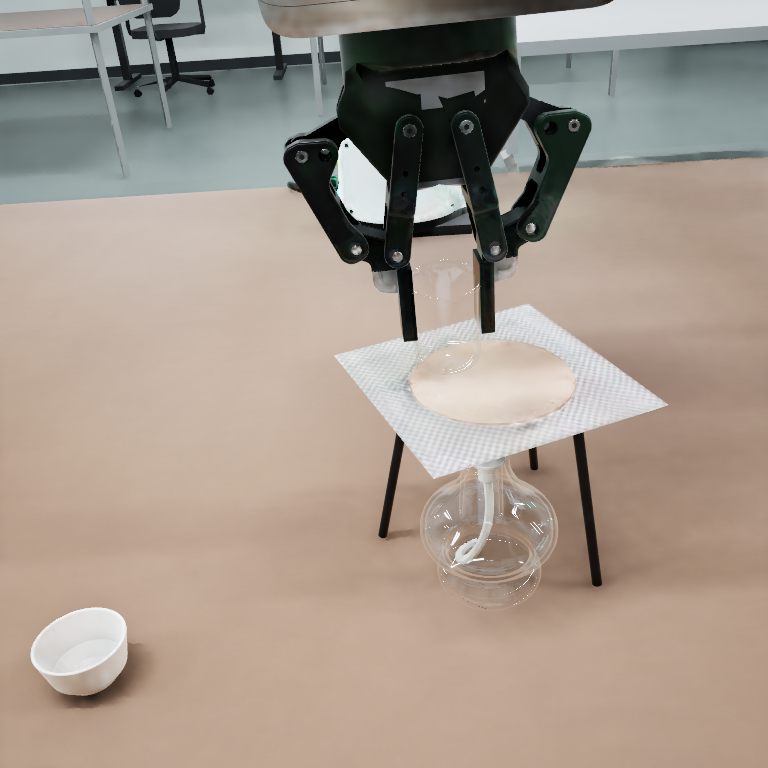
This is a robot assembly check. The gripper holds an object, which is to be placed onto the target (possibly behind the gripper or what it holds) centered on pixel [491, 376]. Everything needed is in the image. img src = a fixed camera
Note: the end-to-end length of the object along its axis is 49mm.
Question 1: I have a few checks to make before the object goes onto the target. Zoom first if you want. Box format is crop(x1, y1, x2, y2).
crop(270, 90, 680, 500)
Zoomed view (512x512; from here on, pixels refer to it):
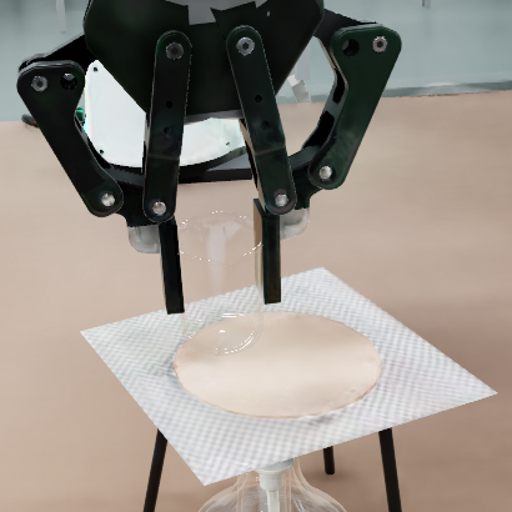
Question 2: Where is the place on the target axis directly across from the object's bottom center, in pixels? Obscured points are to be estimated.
[276, 348]
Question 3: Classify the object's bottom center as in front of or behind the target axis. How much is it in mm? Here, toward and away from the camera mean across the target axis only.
9.7 mm behind
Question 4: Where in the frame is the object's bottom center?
[222, 337]
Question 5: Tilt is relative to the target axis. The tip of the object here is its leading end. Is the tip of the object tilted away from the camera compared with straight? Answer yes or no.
yes
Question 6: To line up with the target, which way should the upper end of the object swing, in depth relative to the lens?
Away from the lens
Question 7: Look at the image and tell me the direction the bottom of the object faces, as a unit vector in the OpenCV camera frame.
[0.09, 0.80, 0.60]
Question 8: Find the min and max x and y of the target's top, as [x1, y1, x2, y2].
[176, 309, 382, 414]
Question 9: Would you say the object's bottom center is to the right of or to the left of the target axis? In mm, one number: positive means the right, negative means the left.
-22.4
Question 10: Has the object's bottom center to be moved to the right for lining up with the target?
yes
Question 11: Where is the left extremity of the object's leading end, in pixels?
[186, 337]
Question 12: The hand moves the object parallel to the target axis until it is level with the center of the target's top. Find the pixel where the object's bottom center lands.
[222, 345]
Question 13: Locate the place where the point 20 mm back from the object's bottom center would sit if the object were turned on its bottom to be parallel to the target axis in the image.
[222, 294]
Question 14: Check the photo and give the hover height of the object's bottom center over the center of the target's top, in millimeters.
4.2
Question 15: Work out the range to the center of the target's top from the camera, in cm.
40.0 cm
